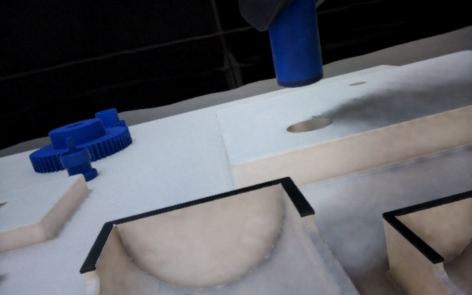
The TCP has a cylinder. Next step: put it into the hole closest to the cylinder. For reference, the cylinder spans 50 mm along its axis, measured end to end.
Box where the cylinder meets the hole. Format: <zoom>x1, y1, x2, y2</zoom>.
<zoom>220, 0, 400, 180</zoom>
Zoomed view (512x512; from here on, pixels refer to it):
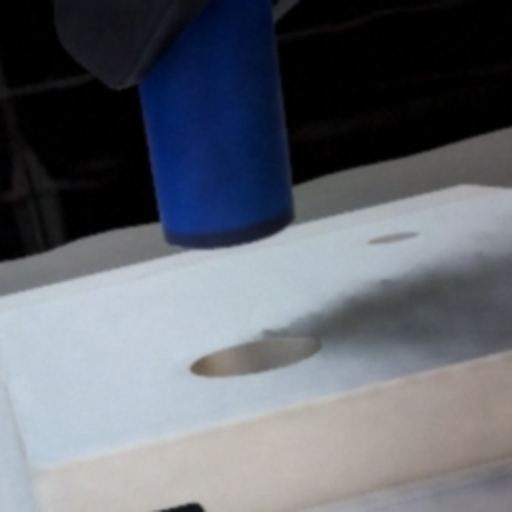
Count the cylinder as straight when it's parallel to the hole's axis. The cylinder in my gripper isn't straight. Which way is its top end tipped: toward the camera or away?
Toward the camera.
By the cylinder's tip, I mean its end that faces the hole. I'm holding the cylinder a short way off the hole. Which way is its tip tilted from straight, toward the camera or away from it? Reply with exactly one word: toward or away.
away
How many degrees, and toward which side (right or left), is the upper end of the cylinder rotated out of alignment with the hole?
2° to the right
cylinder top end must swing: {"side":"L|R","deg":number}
{"side":"L","deg":2}
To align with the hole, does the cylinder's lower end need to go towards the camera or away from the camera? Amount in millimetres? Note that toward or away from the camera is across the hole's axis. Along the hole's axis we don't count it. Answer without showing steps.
2.6 mm away
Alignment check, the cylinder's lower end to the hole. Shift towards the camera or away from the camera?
Away
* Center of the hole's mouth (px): (254, 355)
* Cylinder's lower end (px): (229, 230)
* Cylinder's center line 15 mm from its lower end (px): (211, 107)
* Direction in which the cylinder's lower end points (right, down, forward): [0.20, 0.90, 0.39]
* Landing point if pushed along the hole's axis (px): (253, 361)
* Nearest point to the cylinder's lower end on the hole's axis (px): (231, 226)
